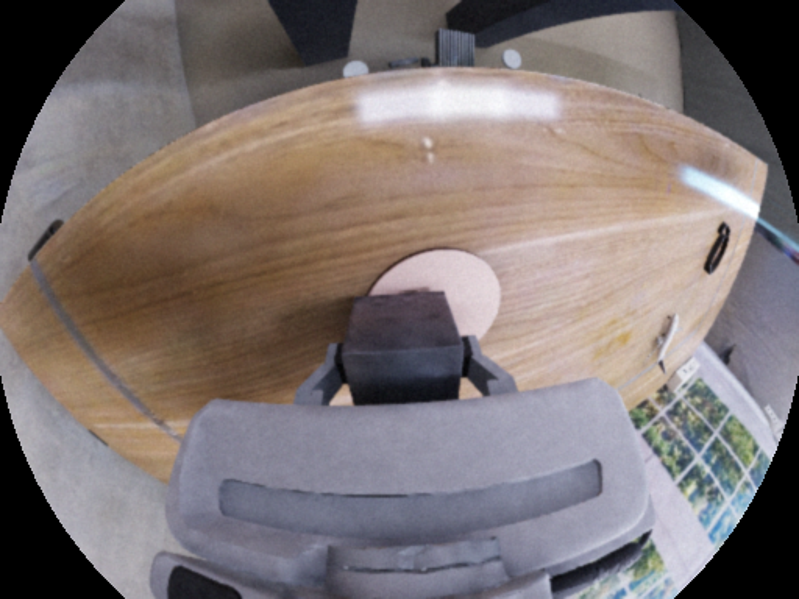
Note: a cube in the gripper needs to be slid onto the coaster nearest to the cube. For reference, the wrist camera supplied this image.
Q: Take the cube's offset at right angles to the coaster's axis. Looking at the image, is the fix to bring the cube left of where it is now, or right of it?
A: The fix is to bring it right.
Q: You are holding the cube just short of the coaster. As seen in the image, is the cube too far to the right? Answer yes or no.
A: No
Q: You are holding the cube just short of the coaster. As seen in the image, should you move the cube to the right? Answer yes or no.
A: Yes
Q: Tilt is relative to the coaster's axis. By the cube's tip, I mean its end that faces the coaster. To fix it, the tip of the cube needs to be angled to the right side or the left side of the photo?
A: It needs to be angled to the left side.
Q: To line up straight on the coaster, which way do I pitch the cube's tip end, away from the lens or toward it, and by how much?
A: Toward the lens, 10°
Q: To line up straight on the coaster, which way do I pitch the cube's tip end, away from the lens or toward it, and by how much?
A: Toward the lens, 10°
